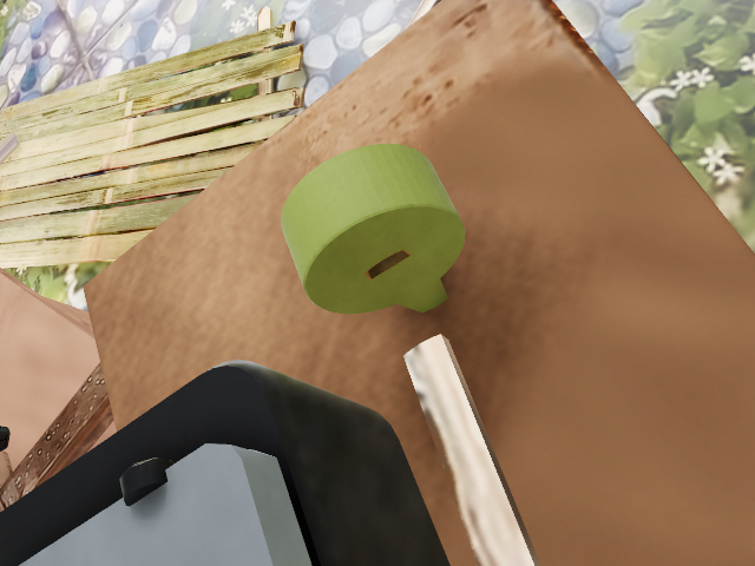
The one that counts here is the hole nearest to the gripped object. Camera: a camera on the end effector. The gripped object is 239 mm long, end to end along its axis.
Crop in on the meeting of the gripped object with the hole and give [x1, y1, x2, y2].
[290, 180, 600, 490]
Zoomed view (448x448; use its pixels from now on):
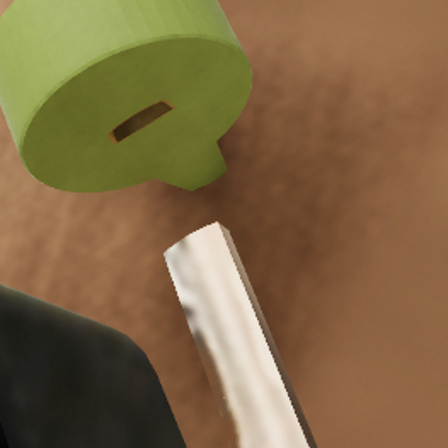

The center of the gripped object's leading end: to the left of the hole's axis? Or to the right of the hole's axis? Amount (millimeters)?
0 mm

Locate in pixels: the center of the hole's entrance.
x=139, y=120

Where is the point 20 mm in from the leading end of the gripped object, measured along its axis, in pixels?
x=226, y=325

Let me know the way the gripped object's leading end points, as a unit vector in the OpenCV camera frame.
[-0.25, -0.70, 0.67]

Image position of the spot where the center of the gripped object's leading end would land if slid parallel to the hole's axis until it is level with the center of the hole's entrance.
x=139, y=120

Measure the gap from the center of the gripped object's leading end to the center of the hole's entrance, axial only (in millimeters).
30

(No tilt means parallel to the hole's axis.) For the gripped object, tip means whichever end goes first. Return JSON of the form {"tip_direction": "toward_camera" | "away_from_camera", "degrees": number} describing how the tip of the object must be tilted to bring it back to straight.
{"tip_direction": "toward_camera", "degrees": 11}

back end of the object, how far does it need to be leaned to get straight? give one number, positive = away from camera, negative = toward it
+11°

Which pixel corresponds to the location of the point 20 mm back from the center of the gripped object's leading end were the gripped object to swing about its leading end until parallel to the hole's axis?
x=234, y=332

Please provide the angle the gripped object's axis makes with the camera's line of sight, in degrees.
54

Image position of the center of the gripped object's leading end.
x=193, y=241

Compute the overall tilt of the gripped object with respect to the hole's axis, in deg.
11
